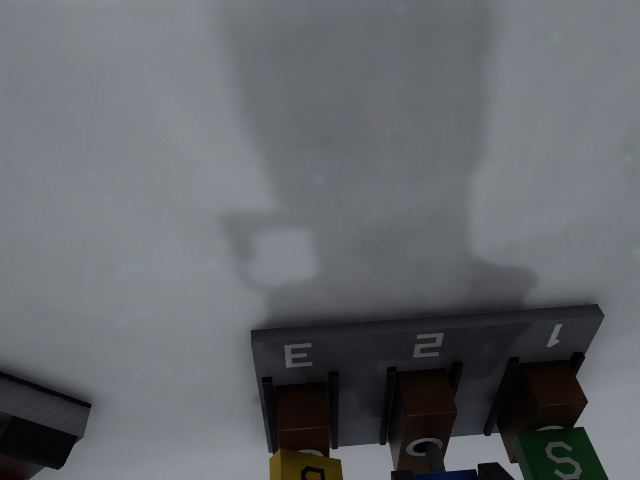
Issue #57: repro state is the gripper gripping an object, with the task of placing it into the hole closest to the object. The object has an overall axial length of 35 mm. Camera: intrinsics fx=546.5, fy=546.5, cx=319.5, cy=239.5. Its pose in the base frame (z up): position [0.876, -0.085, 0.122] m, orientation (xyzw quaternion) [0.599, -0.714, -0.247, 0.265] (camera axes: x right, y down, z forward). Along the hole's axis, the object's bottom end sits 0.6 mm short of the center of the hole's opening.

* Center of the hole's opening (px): (424, 447)
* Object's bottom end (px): (431, 445)
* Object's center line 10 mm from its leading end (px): (437, 472)
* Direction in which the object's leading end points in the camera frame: [-0.08, -0.76, 0.64]
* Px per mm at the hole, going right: 2.7
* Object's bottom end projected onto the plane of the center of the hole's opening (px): (431, 443)
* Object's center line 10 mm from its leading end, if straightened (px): (438, 471)
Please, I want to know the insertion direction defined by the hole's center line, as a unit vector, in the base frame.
[0.00, 0.00, -1.00]
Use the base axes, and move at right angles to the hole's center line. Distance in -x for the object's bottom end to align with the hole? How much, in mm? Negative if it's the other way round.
+2.1
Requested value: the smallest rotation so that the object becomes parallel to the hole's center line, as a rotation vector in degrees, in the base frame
[1, 8, 0]
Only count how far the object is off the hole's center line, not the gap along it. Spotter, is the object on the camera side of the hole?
Yes
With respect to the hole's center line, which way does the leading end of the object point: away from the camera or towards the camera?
Towards
